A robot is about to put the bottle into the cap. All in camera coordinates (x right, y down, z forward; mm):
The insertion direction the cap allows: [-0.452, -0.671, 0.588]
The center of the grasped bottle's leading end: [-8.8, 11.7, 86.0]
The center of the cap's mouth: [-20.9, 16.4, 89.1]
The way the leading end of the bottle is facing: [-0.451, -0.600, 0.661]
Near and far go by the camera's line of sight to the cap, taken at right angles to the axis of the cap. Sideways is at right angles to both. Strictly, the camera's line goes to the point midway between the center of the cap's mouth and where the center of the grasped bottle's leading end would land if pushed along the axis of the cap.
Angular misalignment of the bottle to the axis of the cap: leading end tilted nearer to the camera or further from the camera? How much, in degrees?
6° further
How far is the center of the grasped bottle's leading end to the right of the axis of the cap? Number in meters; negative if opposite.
0.0119
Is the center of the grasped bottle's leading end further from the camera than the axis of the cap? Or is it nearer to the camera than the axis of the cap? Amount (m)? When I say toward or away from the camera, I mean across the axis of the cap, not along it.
0.0042 m nearer
